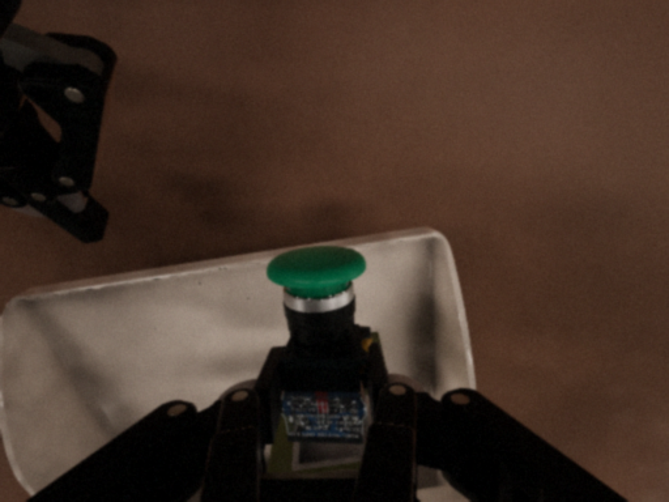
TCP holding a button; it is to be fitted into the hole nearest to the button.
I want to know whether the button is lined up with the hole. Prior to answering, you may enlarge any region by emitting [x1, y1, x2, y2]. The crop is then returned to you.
[140, 122, 520, 502]
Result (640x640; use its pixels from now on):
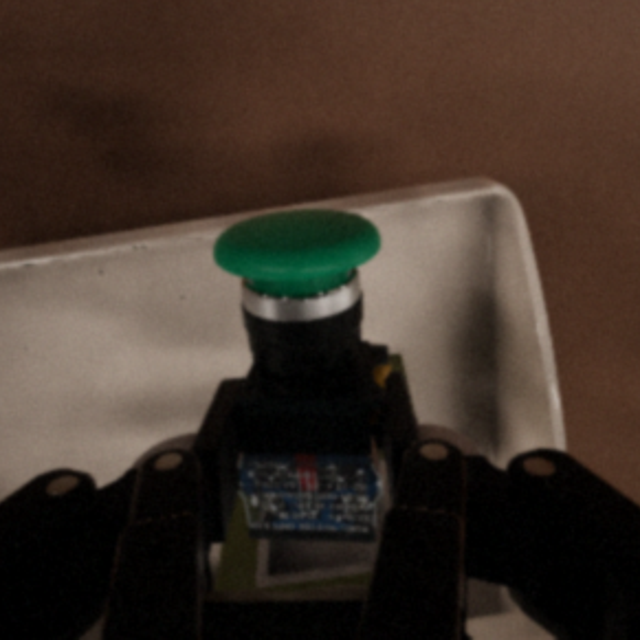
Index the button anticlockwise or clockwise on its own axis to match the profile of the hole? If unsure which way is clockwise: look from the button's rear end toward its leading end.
anticlockwise
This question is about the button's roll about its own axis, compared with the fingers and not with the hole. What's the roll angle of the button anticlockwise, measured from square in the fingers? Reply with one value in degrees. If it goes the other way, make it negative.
-6
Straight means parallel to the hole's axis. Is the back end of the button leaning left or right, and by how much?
Right, 7°
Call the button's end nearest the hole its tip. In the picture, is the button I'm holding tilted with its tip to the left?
Yes
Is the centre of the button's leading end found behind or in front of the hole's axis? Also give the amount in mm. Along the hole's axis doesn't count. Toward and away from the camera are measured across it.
8.2 mm in front
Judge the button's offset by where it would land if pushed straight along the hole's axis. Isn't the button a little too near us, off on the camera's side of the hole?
Yes
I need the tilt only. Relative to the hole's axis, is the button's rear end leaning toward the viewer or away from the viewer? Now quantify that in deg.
8° away
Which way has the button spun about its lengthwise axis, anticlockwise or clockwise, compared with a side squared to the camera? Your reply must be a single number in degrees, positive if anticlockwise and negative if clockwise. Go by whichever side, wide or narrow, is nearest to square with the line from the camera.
-11
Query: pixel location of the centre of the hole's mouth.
[327, 517]
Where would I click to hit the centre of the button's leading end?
[318, 498]
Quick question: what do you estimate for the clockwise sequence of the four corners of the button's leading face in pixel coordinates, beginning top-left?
[272, 461], [378, 463], [375, 543], [249, 539]
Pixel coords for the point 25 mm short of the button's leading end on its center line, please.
[312, 419]
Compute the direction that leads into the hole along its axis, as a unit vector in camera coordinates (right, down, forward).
[0.16, 0.89, 0.43]
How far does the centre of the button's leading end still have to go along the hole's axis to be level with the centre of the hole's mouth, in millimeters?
19.0 mm
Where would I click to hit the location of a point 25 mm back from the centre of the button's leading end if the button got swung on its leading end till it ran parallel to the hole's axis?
[302, 431]
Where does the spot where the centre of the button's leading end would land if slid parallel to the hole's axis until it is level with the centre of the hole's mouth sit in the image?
[329, 543]
